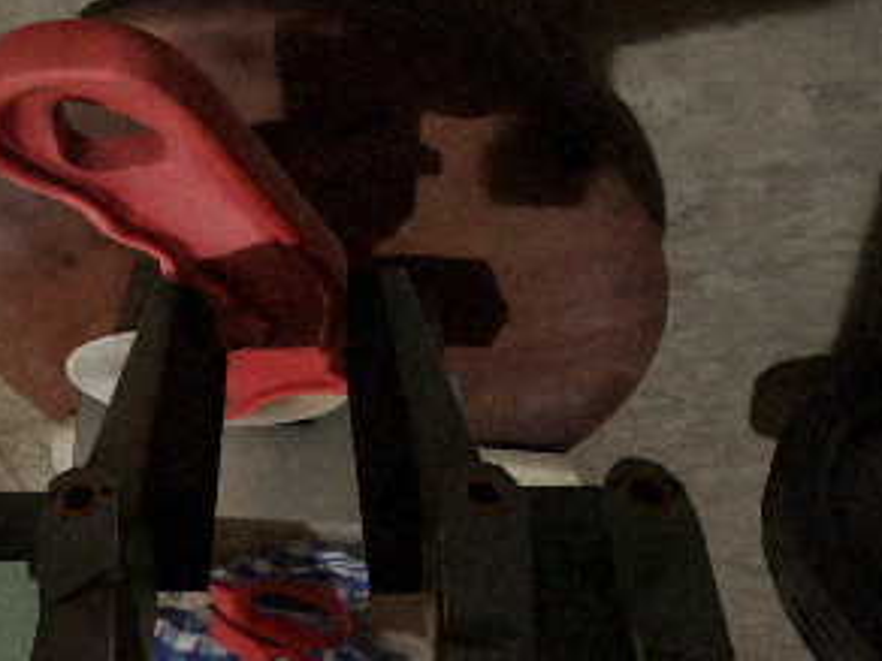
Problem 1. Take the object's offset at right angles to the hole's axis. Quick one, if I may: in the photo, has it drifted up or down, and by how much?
Down, 1.6 mm
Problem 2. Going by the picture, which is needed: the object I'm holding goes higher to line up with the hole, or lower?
higher
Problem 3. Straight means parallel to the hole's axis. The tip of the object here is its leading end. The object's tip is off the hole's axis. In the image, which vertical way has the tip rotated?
Down
